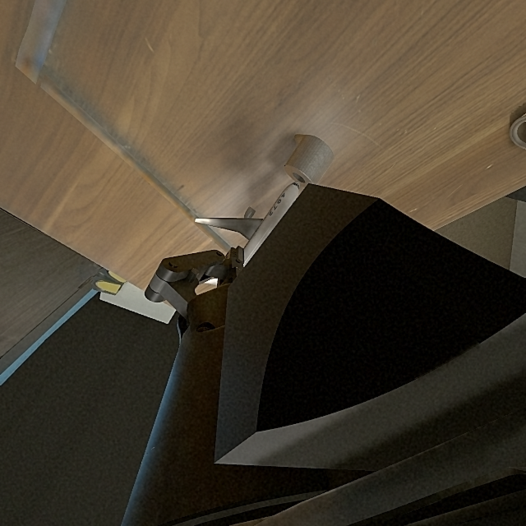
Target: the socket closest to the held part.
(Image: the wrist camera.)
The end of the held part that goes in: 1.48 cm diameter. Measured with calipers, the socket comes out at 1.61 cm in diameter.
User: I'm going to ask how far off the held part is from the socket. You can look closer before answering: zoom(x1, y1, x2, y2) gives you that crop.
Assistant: zoom(250, 140, 350, 240)
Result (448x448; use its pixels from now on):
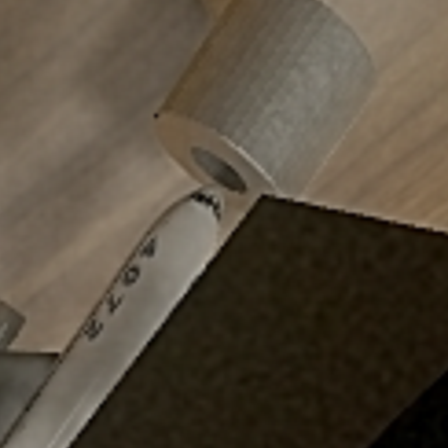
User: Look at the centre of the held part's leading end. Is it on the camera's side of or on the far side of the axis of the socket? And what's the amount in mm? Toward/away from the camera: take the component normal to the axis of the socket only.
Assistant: Hard to tell from this view: somewhere between 8 mm to the camera's side and 4 mm to the far side. A closer look or another angle would help.
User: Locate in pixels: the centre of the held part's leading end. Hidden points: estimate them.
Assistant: (218, 186)
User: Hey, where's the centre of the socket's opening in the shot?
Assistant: (218, 170)
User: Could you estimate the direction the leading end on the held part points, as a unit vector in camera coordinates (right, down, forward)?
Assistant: [0.57, -0.80, -0.16]
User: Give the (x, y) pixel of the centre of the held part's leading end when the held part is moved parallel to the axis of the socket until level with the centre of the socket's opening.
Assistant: (225, 176)
